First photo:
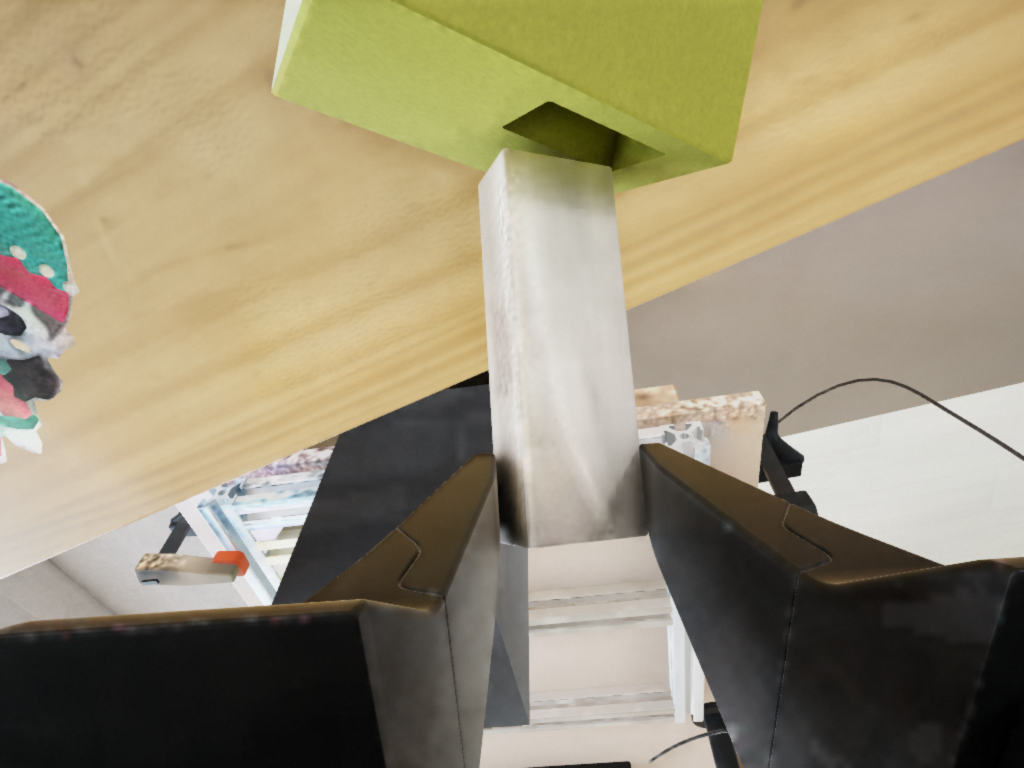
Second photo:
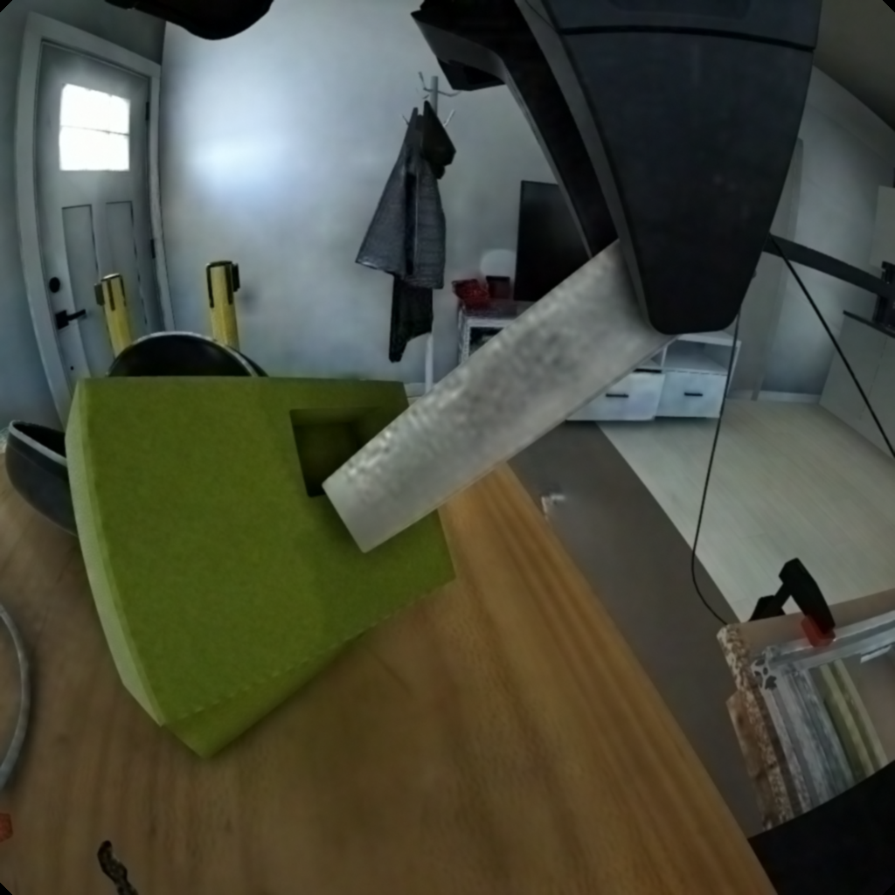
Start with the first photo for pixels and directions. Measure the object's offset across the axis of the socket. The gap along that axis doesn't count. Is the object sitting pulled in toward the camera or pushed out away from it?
Pushed out away from the camera, 10.7 mm.
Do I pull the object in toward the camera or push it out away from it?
Pull it in toward the camera, 10.7 mm.
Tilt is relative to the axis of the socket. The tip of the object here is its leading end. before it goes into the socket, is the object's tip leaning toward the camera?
no
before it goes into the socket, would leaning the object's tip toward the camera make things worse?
no
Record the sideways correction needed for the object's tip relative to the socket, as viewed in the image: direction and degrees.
Right, 14°
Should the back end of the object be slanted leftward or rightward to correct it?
It should be slanted leftward.
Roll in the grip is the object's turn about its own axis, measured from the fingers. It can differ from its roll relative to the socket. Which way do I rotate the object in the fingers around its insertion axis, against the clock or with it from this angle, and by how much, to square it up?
Against the clock, 22°
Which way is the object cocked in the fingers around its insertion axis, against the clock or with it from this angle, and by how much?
With the clock, 22°
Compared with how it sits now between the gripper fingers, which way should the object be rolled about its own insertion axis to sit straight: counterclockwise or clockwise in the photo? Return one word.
counterclockwise
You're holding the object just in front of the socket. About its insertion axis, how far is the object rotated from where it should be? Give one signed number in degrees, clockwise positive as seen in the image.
-7°
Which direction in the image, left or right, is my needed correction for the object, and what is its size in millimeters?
Right, 6.5 mm
